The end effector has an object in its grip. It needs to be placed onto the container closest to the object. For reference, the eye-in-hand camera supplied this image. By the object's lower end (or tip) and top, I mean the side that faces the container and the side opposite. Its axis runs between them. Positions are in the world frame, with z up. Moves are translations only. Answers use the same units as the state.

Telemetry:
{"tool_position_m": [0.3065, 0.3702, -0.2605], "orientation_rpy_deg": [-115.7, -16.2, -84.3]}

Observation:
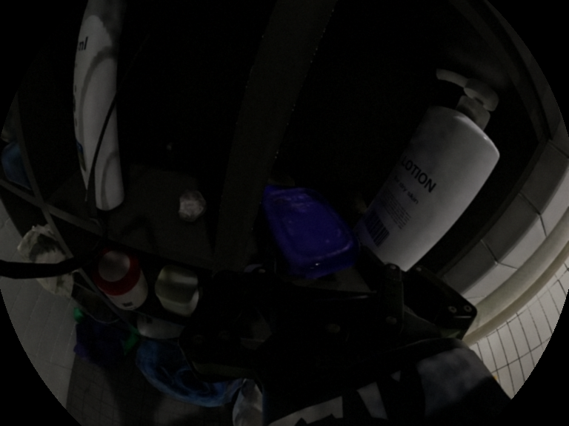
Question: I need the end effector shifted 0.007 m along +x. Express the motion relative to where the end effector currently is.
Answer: [0.0070, 0.0000, 0.0000]
